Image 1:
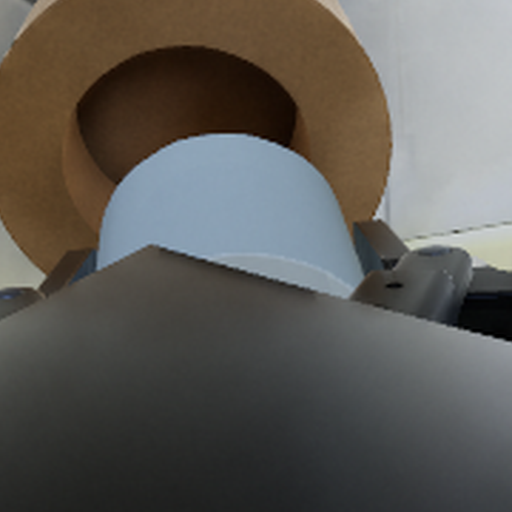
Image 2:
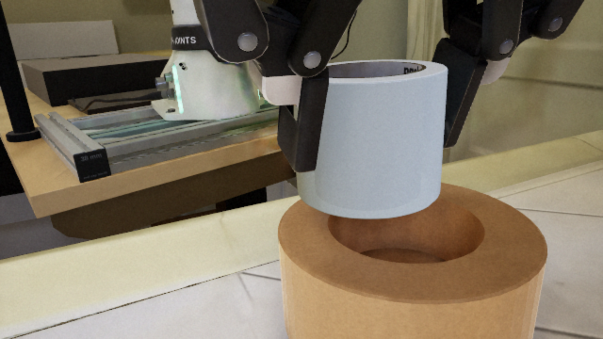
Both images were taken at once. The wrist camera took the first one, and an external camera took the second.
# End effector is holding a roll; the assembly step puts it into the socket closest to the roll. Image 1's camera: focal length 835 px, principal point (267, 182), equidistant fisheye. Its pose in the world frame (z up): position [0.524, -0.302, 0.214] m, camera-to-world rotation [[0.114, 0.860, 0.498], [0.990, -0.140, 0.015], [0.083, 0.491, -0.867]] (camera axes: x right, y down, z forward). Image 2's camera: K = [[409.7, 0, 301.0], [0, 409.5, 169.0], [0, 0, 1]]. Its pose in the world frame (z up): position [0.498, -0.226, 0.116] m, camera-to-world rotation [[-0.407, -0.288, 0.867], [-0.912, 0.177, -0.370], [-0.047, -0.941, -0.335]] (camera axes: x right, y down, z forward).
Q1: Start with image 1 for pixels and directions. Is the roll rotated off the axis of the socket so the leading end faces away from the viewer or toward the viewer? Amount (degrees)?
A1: away, 1°
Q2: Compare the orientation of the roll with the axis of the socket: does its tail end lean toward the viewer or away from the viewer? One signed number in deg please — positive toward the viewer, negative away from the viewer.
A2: +1
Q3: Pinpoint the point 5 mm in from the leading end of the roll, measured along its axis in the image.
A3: (223, 255)
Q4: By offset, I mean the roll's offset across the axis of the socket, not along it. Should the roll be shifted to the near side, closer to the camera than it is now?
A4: Yes
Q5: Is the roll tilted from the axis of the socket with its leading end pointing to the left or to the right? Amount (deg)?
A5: left, 1°
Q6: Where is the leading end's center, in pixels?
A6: (222, 243)
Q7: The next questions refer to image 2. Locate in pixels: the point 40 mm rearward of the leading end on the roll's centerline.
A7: (366, 89)
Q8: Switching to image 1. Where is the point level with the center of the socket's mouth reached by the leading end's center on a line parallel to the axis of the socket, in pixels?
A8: (221, 221)
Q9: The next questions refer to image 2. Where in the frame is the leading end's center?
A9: (366, 187)
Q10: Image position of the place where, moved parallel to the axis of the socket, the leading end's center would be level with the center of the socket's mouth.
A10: (366, 209)
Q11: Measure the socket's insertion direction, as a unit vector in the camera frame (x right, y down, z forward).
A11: [0.05, 0.94, 0.33]
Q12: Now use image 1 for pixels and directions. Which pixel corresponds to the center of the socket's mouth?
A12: (186, 163)
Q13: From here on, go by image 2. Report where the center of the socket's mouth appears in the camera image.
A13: (402, 222)
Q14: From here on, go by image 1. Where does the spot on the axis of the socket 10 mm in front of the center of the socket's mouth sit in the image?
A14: (186, 185)
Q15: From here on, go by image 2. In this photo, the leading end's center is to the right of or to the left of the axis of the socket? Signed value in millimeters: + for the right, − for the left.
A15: -14
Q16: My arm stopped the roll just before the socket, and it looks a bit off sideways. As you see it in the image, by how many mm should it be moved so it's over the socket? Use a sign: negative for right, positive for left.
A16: -14 mm
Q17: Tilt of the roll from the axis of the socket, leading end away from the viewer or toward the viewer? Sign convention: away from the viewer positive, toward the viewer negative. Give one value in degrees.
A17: +2
